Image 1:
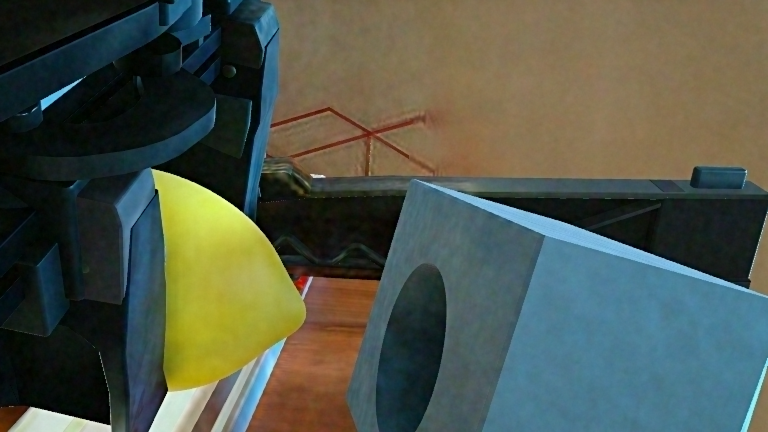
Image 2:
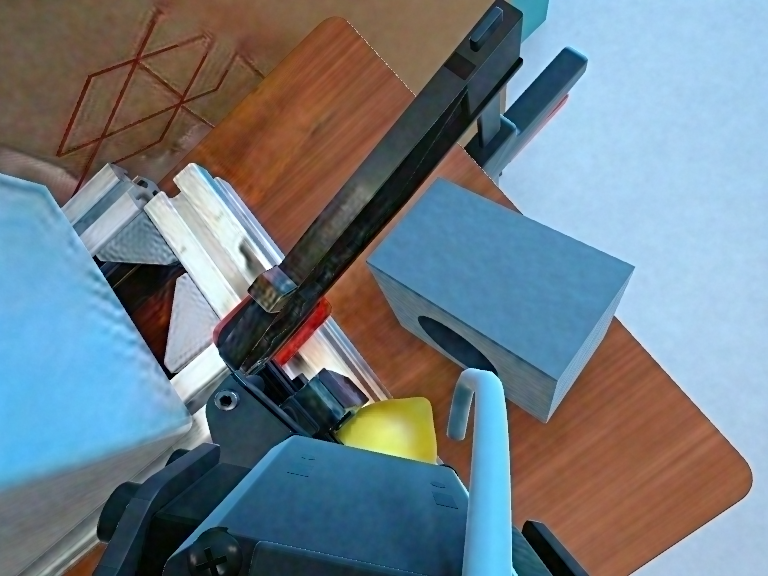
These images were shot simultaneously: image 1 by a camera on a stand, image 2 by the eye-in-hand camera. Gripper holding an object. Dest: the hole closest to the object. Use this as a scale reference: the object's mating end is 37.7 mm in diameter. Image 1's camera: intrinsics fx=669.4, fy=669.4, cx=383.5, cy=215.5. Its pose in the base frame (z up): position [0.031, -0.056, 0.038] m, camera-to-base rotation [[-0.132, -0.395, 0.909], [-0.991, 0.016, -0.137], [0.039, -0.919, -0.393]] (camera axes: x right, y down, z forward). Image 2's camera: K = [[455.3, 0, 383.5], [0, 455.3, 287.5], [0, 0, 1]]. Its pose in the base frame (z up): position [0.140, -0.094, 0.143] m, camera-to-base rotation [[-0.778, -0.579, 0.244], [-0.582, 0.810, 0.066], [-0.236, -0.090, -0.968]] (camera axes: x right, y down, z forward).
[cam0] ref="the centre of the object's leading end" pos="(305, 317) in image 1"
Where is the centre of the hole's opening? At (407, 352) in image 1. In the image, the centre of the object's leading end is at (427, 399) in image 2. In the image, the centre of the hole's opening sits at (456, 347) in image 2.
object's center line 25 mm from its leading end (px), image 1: (177, 287)
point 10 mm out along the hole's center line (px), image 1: (363, 342)
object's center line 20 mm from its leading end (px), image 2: (394, 442)
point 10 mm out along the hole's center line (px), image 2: (441, 366)
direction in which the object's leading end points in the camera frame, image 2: [0.64, -0.74, 0.22]
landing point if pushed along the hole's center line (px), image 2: (464, 350)
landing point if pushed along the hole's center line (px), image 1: (418, 342)
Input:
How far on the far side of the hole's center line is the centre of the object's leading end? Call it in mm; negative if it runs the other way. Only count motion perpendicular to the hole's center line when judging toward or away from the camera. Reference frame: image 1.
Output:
-5.2
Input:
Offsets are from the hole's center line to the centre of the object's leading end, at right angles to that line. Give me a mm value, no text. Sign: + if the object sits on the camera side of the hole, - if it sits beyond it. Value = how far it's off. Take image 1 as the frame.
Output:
5.2
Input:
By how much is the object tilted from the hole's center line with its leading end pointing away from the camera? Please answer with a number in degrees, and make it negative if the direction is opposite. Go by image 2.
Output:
0
